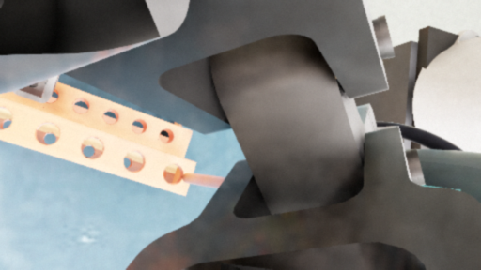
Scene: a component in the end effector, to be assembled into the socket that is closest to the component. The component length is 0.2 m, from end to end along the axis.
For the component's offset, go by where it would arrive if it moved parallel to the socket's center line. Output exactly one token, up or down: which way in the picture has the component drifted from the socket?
down
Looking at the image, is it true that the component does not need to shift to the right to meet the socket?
Yes
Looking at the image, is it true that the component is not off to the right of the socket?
No
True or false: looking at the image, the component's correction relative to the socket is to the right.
False
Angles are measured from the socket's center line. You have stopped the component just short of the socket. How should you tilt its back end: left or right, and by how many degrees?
Left, 4°
